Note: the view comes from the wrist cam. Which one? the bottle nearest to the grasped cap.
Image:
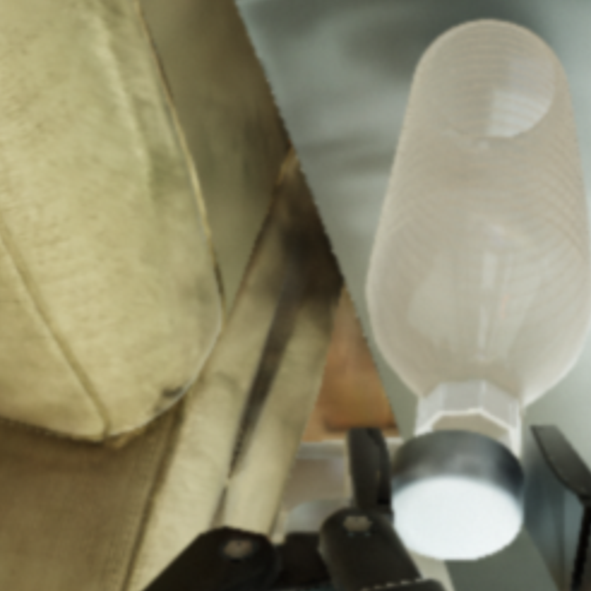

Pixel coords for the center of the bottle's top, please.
(467, 445)

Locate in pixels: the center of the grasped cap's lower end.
(455, 475)

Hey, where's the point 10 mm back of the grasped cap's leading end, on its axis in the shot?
(452, 511)

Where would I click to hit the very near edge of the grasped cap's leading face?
(459, 427)

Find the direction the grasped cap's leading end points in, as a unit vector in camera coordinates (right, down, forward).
[0.21, -0.71, 0.68]

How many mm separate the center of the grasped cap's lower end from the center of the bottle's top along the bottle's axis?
9.0 mm

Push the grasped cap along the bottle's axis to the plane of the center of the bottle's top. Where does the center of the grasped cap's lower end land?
(458, 444)

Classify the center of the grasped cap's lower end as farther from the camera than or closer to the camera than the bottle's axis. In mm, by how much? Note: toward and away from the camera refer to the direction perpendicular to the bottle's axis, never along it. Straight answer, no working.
farther, 0.1 mm

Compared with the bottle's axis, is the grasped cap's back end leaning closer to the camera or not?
yes

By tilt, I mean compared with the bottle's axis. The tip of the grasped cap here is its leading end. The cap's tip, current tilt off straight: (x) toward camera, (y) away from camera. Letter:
y

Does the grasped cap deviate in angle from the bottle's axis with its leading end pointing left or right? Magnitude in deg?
0°

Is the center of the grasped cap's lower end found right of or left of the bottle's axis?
left

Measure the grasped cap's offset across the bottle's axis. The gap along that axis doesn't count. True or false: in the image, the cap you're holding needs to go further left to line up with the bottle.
False
